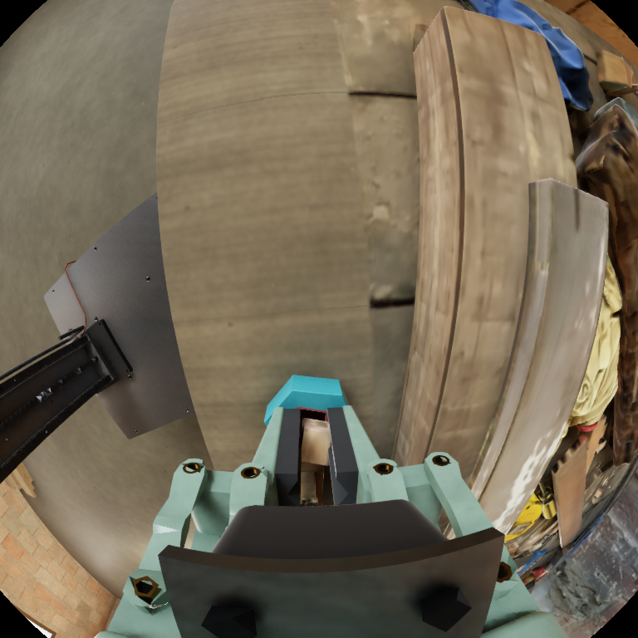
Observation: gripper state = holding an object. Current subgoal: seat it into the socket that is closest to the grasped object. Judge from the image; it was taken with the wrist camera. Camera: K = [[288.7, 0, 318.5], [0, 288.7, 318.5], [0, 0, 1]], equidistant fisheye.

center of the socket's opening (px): (311, 427)

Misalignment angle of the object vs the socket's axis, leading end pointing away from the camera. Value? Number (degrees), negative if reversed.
12

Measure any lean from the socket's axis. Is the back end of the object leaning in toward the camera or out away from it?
toward

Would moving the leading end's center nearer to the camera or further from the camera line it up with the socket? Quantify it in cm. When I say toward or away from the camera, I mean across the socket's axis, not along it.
nearer, 0.41 cm

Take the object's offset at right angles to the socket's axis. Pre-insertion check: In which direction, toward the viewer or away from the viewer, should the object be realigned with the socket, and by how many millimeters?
Toward the viewer, 4.1 mm
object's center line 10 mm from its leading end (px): (315, 445)
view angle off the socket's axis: 37 degrees
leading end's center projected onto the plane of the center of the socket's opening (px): (314, 433)
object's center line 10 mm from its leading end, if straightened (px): (315, 448)
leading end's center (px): (315, 436)
